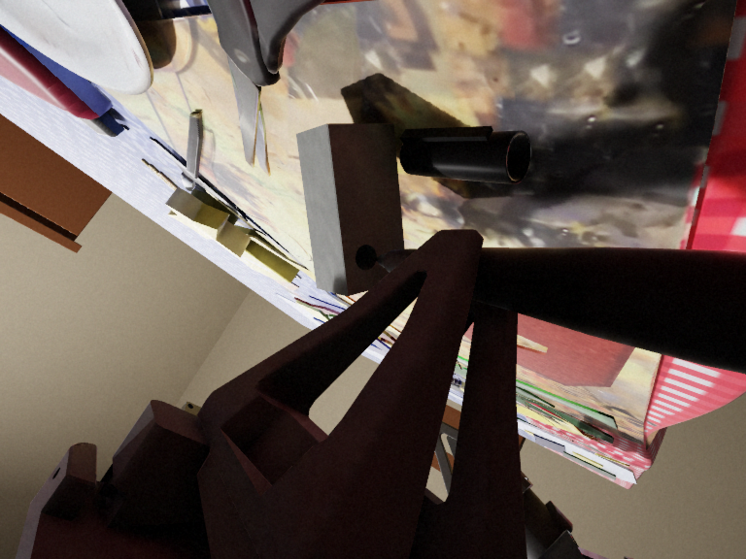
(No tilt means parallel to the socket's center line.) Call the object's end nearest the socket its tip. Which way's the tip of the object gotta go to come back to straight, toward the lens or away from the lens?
Toward
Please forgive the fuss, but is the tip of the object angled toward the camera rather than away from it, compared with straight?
No
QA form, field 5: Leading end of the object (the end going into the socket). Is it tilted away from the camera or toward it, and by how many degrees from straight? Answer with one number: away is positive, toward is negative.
7°
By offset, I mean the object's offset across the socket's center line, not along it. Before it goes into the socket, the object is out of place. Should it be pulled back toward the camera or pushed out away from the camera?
Pulled back
